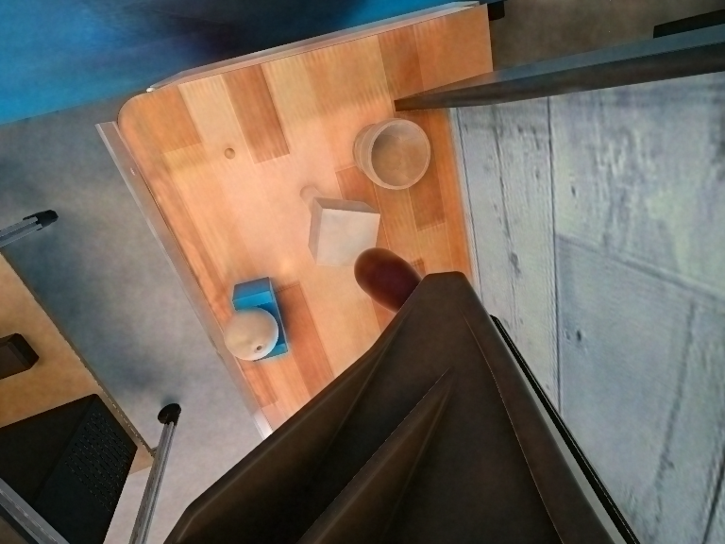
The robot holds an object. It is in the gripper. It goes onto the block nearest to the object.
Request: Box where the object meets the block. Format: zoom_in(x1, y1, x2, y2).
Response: zoom_in(260, 160, 430, 330)
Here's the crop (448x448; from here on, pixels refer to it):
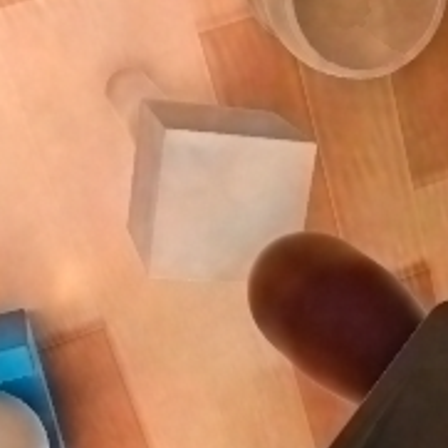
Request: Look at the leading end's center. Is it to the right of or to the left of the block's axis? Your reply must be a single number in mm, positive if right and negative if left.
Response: +2.4
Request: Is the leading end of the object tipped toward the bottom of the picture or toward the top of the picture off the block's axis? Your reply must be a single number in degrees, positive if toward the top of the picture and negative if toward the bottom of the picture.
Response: -3.3
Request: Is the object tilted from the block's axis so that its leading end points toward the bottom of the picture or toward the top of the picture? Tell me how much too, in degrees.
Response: down, 3.3°
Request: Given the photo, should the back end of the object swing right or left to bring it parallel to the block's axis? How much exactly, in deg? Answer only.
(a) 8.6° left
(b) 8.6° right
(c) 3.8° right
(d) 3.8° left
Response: d
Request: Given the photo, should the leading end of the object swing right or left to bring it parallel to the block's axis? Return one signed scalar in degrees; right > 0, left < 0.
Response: +3.8
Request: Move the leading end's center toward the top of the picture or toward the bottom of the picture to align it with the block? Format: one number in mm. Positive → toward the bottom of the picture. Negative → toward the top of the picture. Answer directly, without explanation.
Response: -2.3
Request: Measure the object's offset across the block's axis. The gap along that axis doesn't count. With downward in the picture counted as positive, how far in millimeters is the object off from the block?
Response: +2.3 mm
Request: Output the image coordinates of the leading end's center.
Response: (294, 280)
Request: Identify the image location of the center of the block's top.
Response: (233, 210)
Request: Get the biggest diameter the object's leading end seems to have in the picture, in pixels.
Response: 106 px
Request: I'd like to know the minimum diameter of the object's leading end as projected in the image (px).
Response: 94 px
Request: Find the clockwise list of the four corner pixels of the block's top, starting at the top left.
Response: (164, 126), (319, 142), (295, 286), (147, 279)
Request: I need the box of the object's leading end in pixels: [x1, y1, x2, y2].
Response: [243, 229, 342, 330]
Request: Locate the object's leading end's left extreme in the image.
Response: (243, 286)
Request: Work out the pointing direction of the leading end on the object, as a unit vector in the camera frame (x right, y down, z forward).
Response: [-0.33, -0.30, 0.90]
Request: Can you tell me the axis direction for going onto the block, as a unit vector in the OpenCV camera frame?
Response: [-0.26, -0.36, 0.90]
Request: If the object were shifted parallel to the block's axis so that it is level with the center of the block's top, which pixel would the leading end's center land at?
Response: (246, 222)
